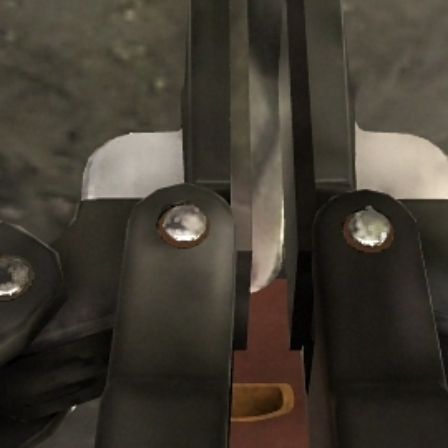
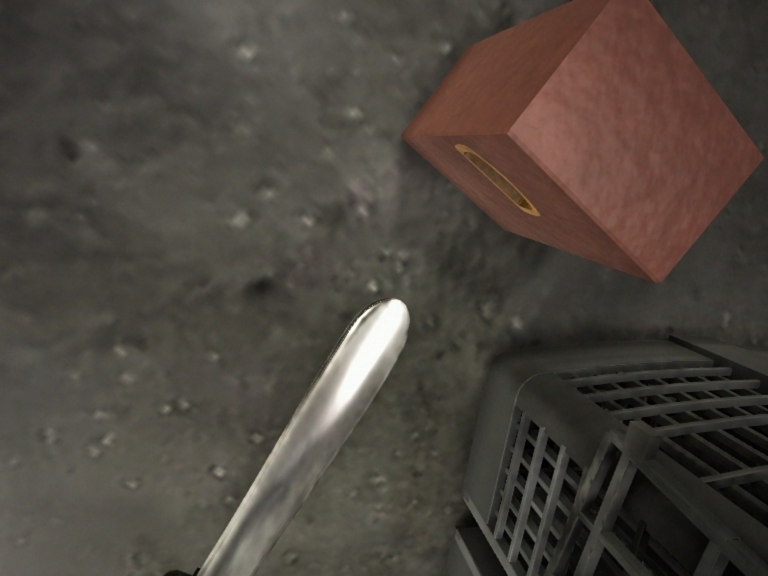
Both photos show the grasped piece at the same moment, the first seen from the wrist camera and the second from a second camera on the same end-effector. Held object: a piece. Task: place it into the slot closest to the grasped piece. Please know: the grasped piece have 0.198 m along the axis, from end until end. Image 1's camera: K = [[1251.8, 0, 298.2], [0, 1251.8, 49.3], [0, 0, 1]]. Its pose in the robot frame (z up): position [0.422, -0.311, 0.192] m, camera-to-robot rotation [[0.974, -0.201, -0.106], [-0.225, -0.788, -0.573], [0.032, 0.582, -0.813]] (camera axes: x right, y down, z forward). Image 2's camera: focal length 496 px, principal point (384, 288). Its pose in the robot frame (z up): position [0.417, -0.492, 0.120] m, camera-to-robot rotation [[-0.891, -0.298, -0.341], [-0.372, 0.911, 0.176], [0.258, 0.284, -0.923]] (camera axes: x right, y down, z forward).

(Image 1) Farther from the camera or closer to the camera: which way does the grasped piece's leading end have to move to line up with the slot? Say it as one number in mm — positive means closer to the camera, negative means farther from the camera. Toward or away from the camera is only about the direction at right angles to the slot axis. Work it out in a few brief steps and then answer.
Image 1: leading end at (246, 288), slot at (239, 402)
Image 2: leading end at (400, 301), slot at (500, 181)
Let g be the gap along the axis, d the offset away from image 1's camera, and s the offset to the right in image 1
s ≈ 0.3 mm
In image 1 it looks 19.8 mm out along the axis: 0.63 g + 0.78 d = 19.8
In image 2 it looks 29.2 mm out along the axis: 0.97 g + 0.2 d - 0.11 s = 29.2
Solving: g = 29.9 mm, d = 1.3 mm
=> 1.3
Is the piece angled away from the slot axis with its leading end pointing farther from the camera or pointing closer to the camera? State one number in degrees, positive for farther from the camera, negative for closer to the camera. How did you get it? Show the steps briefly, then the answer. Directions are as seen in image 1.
Leading end at (246, 288)
50 mm back along its center line: (257, 114)
If it were straight, that would be at (259, 66)
The difference has a component of 41.8 px closer to the camera
At about 3.92 px/mm, that's 41.8 / 3.92 = 10.7 mm
Its back end leans asin(10.7 / 50) = 12° that way, so its leading end points farther from the camera
=> 12
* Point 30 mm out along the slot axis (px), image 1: (245, 293)
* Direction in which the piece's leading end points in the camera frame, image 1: [-0.06, 0.67, 0.74]
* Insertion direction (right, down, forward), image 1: [-0.06, 0.81, 0.58]
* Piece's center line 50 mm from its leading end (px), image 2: (254, 529)
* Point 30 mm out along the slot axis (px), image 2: (402, 306)
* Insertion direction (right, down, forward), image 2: [0.61, -0.79, -0.07]
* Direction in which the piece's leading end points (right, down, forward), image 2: [0.54, -0.83, 0.13]
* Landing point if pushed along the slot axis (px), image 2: (495, 179)
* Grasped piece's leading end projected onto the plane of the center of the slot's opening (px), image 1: (240, 395)
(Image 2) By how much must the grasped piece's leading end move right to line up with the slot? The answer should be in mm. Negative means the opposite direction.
1.0
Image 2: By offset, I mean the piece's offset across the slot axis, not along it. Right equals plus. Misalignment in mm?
-1.0 mm
